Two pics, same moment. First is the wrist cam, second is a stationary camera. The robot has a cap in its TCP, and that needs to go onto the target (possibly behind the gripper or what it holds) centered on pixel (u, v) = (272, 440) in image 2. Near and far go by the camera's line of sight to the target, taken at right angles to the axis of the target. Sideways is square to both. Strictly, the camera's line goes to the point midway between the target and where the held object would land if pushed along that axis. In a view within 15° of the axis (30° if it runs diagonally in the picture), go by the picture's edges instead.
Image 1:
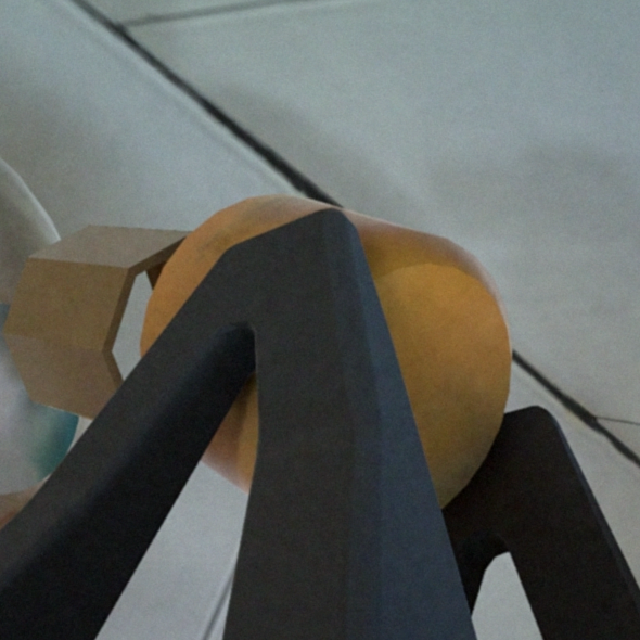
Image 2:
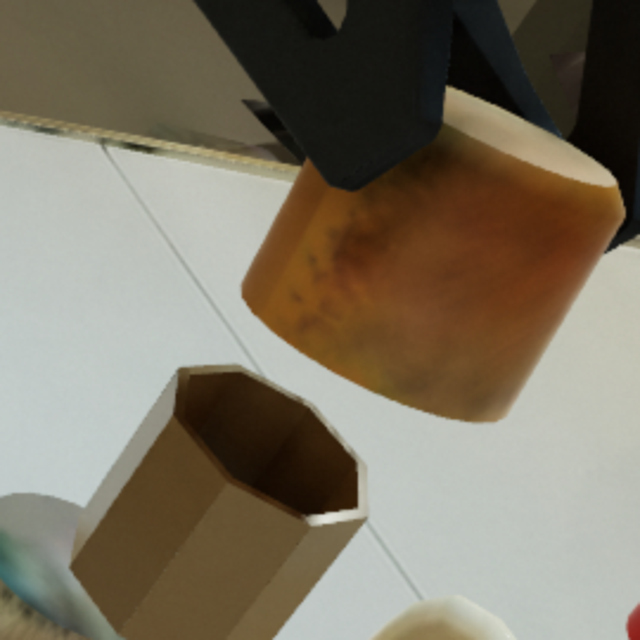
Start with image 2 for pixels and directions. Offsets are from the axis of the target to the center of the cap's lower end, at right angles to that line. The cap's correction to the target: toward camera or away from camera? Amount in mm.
Toward camera, 2.0 mm.

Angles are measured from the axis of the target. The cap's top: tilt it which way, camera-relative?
Toward the camera.

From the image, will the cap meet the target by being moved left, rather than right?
Yes

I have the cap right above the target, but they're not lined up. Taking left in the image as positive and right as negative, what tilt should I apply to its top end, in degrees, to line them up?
-9°
